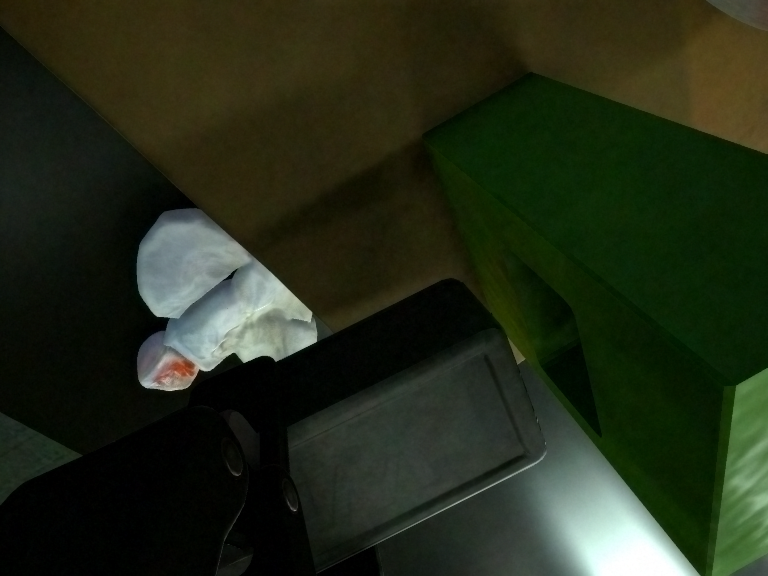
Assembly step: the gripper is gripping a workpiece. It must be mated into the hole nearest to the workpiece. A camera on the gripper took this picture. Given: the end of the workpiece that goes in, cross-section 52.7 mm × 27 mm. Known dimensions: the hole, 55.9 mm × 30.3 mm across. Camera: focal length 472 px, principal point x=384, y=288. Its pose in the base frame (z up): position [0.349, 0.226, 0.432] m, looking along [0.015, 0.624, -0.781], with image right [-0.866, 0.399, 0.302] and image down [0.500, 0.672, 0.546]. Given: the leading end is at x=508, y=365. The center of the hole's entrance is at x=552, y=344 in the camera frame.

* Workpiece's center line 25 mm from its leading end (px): x=423, y=407
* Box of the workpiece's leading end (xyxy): [463, 272, 552, 455]
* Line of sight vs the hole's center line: 77°
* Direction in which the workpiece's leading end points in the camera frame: [0.89, -0.45, 0.01]

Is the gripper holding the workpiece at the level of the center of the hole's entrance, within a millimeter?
No
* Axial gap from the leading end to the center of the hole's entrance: 11.6 mm
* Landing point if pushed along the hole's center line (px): x=546, y=343
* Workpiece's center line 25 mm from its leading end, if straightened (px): x=426, y=412

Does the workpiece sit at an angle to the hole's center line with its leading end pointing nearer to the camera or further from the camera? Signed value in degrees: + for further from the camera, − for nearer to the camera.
2

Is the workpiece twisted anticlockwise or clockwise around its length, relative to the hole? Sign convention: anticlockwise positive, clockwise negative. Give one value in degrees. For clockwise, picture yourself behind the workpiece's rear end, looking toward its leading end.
7

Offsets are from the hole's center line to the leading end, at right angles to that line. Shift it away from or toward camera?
Toward

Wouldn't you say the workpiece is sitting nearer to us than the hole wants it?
No

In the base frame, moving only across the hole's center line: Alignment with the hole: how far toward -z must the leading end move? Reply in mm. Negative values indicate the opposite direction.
-3.7

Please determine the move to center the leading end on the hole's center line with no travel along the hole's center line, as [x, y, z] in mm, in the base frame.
[0.0, -3.6, 3.7]

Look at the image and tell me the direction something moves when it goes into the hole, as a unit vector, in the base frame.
[-1.00, 0.00, 0.00]

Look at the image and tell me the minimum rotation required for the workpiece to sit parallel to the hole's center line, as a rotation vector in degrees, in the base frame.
[0, -1, 4]

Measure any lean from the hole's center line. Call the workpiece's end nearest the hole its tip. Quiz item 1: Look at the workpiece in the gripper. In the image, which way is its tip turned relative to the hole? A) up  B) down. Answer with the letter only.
B

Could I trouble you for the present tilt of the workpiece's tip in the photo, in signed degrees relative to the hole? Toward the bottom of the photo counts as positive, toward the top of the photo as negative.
+3°
